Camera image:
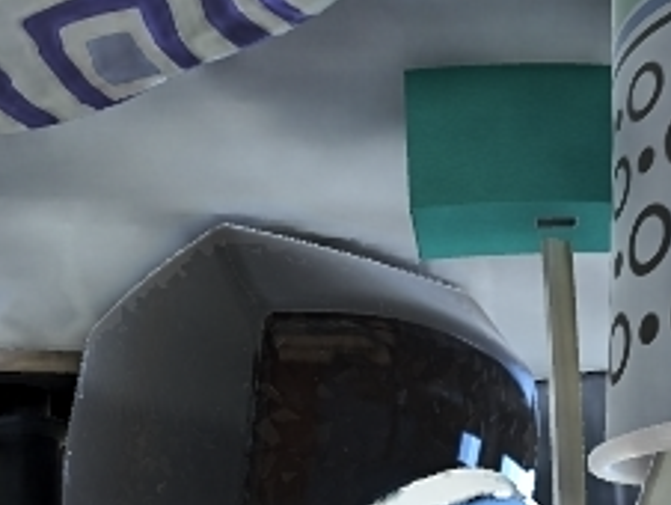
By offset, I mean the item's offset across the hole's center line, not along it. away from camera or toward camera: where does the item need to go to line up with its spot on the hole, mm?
away from camera, 3.1 mm

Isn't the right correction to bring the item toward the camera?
No

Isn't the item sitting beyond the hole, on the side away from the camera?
No
